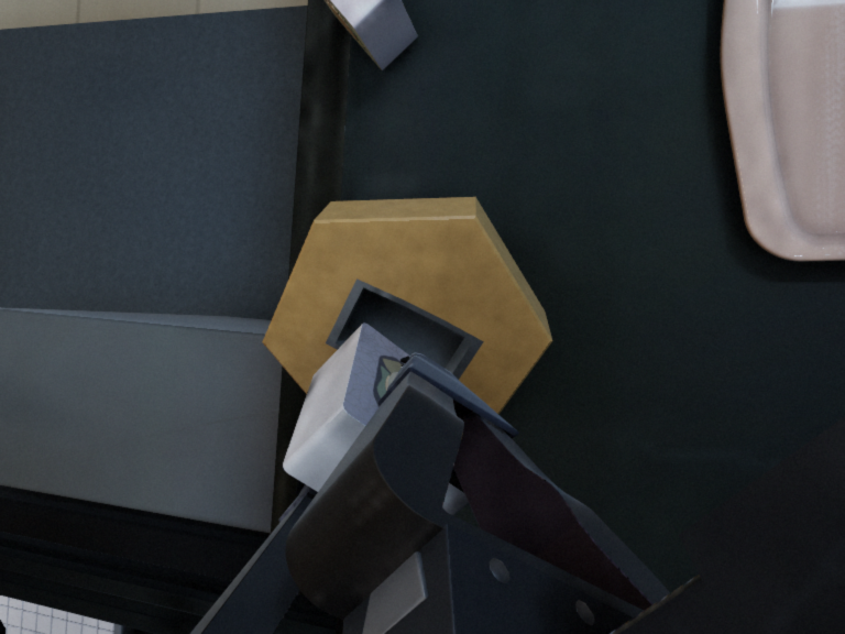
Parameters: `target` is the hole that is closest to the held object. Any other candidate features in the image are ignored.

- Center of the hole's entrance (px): (403, 342)
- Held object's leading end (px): (392, 385)
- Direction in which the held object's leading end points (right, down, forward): [0.02, -0.47, 0.88]
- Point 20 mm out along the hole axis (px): (395, 376)
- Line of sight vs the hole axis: 30.3 degrees
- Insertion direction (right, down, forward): [0.09, -0.45, 0.89]
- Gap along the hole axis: 27.8 mm
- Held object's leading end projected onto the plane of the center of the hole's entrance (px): (403, 336)
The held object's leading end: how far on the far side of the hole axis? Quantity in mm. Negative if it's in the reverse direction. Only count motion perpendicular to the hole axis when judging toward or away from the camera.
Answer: -2.3
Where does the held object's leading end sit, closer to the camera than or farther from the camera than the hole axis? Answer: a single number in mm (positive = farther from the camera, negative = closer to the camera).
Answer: -2.3
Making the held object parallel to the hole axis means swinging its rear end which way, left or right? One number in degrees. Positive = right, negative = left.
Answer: -4.1
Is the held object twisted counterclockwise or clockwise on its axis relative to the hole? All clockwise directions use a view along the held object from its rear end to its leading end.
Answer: Clockwise
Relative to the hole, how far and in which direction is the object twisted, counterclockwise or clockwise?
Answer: It's twisted 14.6° clockwise.
